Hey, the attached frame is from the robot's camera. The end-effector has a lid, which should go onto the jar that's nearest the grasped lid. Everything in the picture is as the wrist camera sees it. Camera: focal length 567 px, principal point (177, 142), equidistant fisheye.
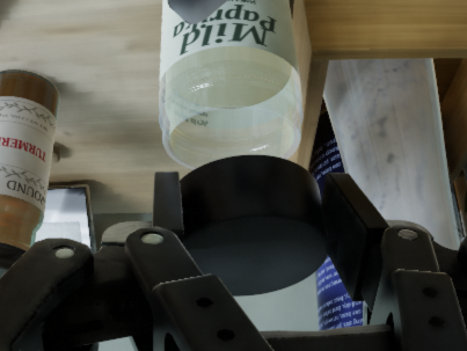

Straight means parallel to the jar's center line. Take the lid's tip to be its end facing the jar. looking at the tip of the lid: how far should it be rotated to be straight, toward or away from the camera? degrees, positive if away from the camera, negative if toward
-11.4°
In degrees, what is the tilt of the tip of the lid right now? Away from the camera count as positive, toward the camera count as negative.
+11.4°
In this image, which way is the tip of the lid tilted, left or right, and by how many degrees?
Left, 3.5 degrees
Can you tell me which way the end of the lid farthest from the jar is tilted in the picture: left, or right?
Right
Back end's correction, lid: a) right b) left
b
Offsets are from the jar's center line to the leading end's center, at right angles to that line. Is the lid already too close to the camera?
No
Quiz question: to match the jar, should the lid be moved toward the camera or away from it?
Toward it
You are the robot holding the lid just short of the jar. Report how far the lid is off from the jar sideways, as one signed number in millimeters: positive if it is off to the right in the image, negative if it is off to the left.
+2.9 mm
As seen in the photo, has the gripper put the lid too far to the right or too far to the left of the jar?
It has put it too far to the right.
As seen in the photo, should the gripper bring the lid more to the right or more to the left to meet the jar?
It should bring it more to the left.
